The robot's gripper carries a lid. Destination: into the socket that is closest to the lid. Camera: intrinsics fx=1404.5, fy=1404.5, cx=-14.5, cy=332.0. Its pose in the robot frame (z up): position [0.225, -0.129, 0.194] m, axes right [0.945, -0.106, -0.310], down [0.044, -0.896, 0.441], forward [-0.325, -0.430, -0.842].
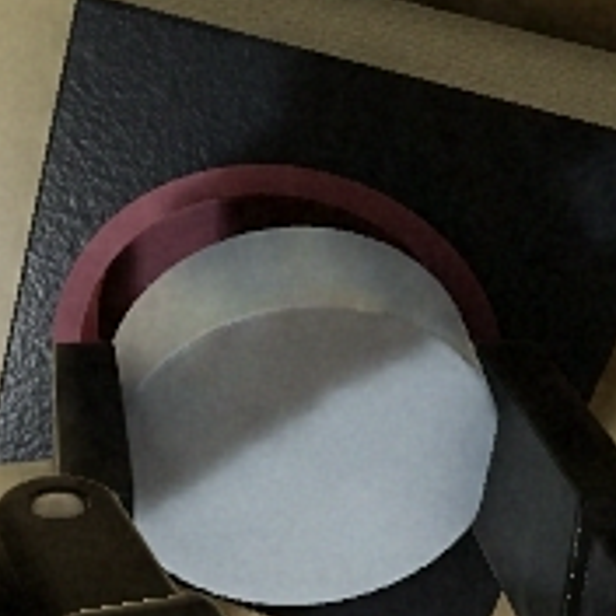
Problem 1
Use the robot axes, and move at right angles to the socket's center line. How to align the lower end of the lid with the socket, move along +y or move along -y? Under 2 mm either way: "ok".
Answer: -y
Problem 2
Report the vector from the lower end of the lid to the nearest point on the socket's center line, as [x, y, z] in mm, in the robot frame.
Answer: [-3.0, -3.0, 0.0]
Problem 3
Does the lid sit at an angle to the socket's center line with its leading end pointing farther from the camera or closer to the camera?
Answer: closer
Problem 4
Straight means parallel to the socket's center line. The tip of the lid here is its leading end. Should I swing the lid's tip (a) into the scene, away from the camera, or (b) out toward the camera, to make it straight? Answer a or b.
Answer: a
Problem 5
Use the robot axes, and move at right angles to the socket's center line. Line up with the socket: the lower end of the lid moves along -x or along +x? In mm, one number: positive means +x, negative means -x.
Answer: -3.0
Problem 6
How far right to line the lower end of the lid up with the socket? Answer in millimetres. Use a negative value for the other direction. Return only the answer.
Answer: -2.1
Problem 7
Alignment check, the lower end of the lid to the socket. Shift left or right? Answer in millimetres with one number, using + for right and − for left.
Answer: -2.1
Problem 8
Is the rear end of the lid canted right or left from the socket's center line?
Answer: right
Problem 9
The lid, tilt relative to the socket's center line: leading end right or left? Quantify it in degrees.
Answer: left, 16°
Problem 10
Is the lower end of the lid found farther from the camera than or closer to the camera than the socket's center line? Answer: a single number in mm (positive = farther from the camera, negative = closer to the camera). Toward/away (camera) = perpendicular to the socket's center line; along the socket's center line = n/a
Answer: -3.6
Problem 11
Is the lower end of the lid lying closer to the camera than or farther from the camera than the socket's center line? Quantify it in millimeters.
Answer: closer, 3.6 mm
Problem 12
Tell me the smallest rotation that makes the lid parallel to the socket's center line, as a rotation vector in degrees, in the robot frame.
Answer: [-8, -14, 0]
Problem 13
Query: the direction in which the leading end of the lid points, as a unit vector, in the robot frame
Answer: [-0.25, 0.14, -0.96]
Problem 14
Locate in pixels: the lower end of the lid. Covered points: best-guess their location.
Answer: (284, 381)
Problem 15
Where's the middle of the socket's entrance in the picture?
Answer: (267, 376)
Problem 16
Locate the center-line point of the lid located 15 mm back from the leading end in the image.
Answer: (300, 458)
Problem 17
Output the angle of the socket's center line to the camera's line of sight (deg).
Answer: 29°
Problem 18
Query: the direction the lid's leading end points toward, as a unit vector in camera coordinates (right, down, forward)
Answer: [0.05, -0.56, 0.83]
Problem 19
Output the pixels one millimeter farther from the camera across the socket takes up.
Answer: 6.8
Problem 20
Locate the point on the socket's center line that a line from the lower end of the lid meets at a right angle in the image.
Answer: (260, 401)
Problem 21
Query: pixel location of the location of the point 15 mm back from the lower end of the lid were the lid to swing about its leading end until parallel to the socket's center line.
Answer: (267, 443)
